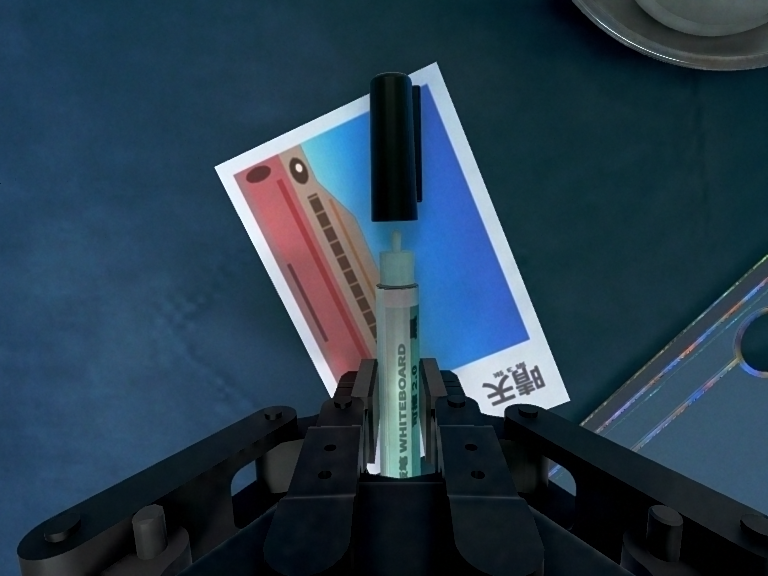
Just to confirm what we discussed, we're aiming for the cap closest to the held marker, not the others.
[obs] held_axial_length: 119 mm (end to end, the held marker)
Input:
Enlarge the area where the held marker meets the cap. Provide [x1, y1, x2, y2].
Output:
[310, 190, 490, 370]
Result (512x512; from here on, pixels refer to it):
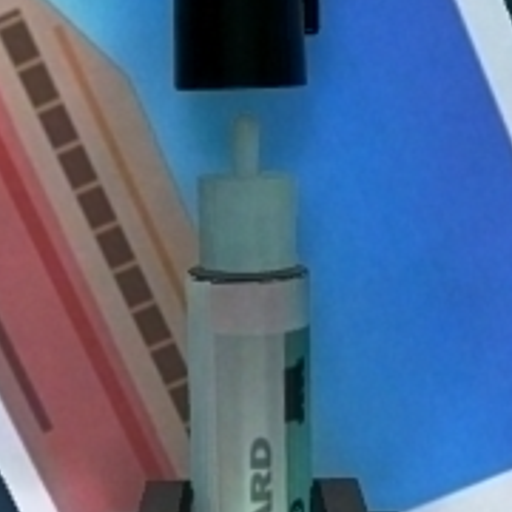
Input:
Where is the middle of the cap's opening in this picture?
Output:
(240,88)
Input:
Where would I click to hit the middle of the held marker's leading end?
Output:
(245,112)
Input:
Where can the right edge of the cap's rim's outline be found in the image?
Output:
(297,86)
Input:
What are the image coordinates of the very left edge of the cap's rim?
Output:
(184,90)
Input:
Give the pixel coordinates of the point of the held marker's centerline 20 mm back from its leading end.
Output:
(248,270)
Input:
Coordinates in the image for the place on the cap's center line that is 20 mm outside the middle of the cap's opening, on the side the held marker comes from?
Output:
(245,248)
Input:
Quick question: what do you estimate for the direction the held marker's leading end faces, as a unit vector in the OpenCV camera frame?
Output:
[-0.02, -0.98, -0.18]
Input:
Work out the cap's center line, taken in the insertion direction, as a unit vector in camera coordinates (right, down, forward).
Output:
[-0.03, -0.98, -0.18]
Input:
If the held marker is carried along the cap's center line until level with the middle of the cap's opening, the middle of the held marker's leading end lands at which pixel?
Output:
(244,87)
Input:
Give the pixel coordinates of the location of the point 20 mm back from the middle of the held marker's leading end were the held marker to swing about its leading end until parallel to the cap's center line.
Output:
(249,270)
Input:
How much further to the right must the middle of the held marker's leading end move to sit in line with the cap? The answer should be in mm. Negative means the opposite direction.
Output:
-0.4
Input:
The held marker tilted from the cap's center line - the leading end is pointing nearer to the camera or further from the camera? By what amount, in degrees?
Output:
0°
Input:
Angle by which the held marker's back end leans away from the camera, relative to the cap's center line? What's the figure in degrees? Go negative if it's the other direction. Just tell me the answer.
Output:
0
